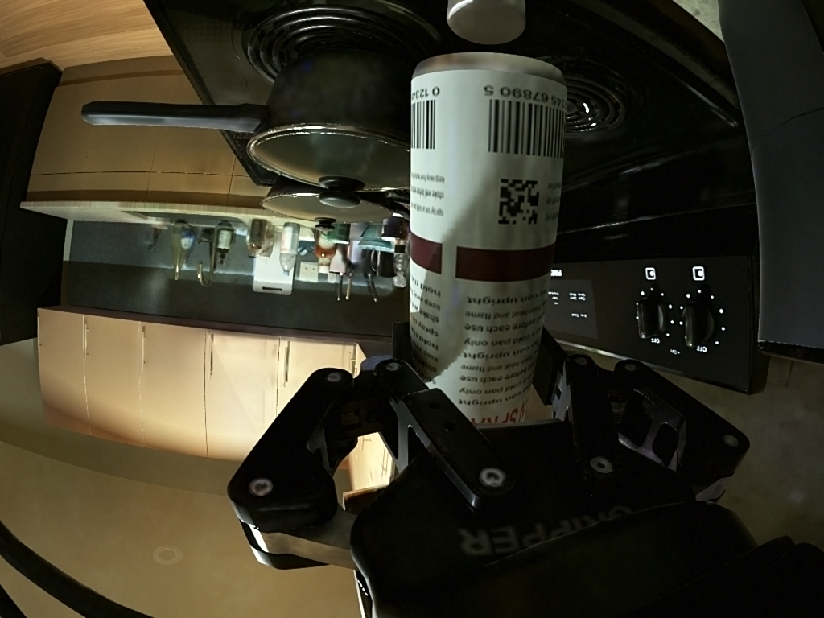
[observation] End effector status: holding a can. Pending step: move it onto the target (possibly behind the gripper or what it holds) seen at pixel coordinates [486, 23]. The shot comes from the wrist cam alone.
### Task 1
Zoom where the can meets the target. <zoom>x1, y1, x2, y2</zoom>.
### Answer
<zoom>310, 0, 750, 440</zoom>
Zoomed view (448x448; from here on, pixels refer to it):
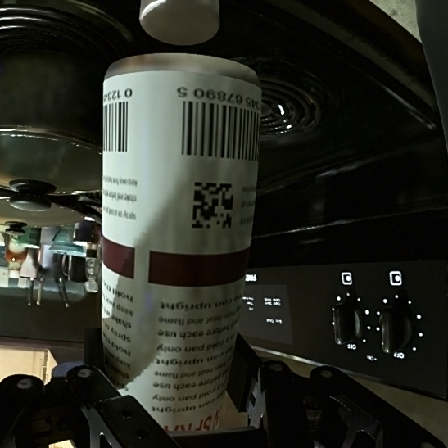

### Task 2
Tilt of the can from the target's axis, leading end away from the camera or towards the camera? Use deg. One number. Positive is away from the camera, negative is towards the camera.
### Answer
-23

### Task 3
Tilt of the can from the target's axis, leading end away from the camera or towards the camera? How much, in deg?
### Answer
towards, 23 degrees

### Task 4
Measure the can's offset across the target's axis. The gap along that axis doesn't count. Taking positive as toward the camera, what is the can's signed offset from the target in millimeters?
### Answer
-11.5 mm

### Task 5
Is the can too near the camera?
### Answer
No
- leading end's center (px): [182, 69]
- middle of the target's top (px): [179, 23]
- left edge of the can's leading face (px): [108, 68]
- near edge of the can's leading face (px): [185, 52]
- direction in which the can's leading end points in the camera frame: [0.01, -0.91, -0.42]
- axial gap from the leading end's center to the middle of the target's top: 11.6 mm
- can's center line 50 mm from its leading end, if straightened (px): [174, 207]
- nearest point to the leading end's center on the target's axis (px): [178, 49]
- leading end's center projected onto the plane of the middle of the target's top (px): [183, 44]
